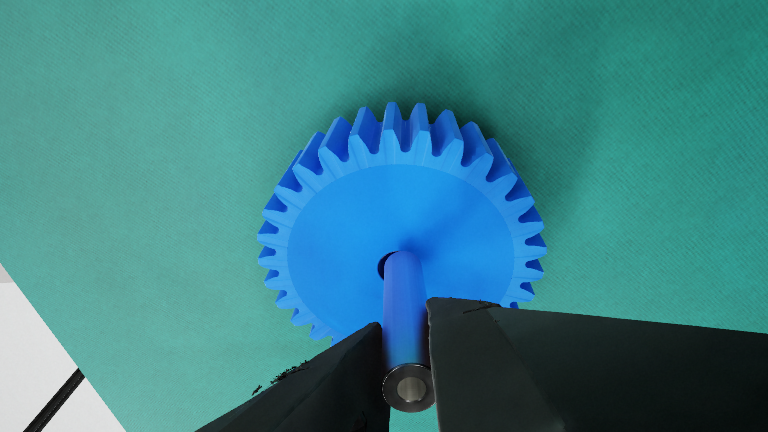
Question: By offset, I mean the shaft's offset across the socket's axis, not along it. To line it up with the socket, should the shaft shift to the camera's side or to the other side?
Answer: the other side

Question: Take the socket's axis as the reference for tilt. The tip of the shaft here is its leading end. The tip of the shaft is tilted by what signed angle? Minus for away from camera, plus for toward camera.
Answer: -11°

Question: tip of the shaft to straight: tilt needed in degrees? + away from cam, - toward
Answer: -11°

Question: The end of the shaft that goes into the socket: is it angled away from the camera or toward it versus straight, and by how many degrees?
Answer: Away from the camera, 11°

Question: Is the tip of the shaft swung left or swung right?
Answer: It's swung left.

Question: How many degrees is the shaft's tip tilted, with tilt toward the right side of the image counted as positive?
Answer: -2°

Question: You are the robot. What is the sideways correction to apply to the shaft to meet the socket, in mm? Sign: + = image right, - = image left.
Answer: -1 mm
